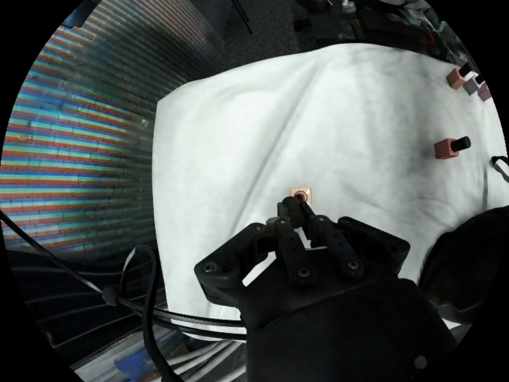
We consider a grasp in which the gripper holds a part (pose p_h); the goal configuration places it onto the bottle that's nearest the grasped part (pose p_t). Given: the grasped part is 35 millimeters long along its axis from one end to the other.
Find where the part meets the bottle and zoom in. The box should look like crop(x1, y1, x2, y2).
crop(240, 150, 340, 250)
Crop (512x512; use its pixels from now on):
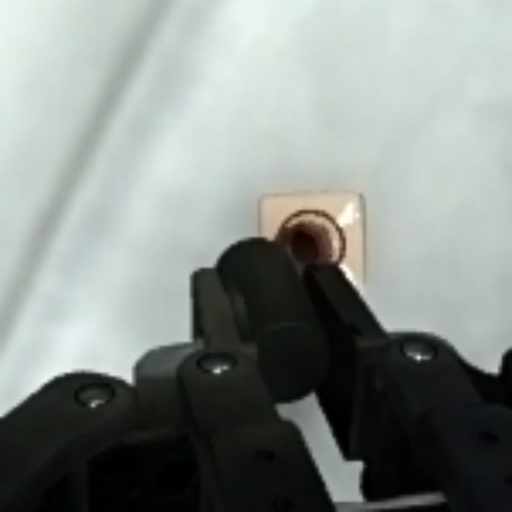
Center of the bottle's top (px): (298, 251)
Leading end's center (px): (253, 273)
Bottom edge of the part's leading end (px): (250, 309)
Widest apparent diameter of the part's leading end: 82 px
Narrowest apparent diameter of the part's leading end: 71 px
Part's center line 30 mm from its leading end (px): (280, 351)
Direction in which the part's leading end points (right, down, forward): [0.01, -0.39, 0.92]
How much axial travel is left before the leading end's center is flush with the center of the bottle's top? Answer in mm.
Can't tell exactly when looking along the axis: probably 0 to 17 mm. A side view would help.
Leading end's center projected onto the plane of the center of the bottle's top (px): (262, 269)
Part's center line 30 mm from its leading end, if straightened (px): (228, 286)
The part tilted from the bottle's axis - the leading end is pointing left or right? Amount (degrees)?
Left, 17 deg
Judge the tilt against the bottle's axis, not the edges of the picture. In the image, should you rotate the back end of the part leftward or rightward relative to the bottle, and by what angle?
Leftward, 17°
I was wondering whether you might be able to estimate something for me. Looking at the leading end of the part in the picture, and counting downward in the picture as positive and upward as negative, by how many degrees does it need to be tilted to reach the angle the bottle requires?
+23°
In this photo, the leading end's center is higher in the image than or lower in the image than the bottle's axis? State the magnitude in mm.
Lower, 4.0 mm
